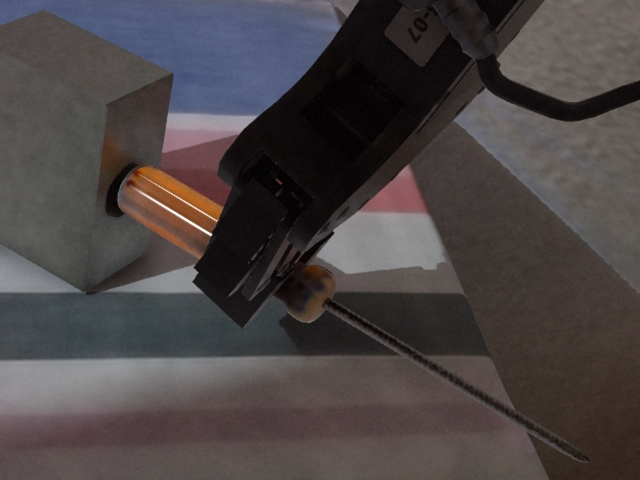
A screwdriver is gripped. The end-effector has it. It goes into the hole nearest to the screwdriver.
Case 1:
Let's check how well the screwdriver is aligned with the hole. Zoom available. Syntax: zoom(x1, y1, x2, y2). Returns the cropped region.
zoom(70, 120, 220, 270)
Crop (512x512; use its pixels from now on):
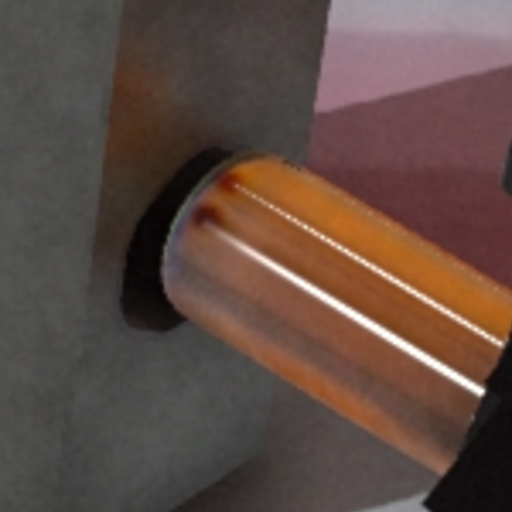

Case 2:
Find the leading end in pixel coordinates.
(200, 215)

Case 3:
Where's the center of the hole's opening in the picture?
(188, 240)

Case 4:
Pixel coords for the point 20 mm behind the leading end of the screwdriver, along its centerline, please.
(405, 339)

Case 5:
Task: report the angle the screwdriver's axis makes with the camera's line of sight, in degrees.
65 degrees

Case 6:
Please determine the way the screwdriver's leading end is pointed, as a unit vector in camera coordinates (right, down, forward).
[-0.83, -0.49, 0.28]

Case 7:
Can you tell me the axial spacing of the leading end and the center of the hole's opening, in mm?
0.9 mm

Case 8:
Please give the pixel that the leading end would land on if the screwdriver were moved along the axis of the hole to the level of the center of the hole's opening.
(191, 211)

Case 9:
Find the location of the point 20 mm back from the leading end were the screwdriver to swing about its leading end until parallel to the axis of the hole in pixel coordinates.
(405, 325)

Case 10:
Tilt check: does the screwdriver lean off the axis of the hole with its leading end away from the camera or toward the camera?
toward

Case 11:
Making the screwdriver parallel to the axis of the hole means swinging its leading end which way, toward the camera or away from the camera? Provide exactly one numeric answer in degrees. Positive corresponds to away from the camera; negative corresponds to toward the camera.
4

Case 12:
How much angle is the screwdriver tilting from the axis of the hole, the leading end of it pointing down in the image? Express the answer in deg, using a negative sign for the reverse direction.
-3
